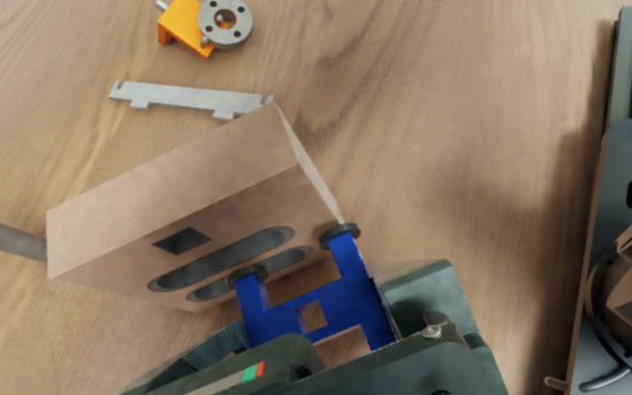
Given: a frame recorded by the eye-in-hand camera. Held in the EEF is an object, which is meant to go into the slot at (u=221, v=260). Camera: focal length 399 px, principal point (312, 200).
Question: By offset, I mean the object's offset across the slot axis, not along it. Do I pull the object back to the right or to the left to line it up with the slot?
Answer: left

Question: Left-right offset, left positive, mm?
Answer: -37 mm

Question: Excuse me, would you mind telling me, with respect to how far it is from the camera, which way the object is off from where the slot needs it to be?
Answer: Too near the camera

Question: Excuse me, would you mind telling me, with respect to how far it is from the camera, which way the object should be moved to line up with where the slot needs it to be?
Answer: Farther from the camera

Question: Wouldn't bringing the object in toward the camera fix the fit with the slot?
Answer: No
